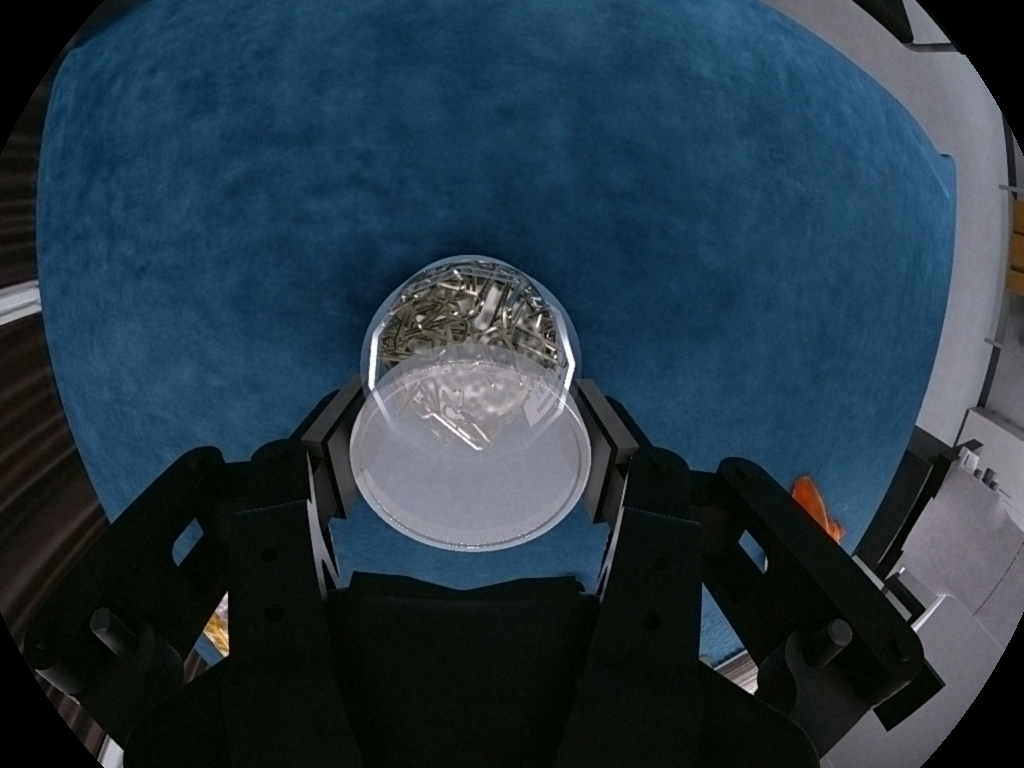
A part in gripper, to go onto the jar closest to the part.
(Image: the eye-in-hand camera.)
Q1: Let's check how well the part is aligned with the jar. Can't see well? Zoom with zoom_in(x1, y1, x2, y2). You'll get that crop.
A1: zoom_in(240, 180, 750, 690)
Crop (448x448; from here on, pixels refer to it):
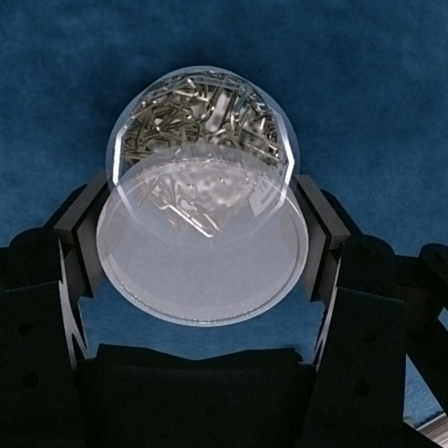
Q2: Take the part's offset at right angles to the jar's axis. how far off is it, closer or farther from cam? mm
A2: farther, 19 mm
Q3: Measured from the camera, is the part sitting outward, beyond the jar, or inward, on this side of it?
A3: Outward
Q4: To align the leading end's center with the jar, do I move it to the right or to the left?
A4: right
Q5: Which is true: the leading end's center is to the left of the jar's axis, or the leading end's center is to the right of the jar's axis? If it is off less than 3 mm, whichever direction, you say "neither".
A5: neither
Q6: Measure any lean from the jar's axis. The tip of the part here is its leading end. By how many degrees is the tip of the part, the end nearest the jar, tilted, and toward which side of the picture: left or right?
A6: 4° to the right
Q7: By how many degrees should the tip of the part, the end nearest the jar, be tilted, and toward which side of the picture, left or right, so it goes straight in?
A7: 4° to the left
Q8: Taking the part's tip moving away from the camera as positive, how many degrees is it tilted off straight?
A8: -4°
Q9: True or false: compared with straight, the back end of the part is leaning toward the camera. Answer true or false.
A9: false
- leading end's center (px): (202, 239)
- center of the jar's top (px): (203, 170)
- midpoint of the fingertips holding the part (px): (203, 201)
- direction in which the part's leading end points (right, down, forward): [-0.06, -0.43, 0.90]
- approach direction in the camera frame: [-0.13, -0.36, 0.92]
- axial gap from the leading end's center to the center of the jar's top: 4 mm
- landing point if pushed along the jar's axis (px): (201, 231)
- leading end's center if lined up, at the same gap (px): (203, 176)
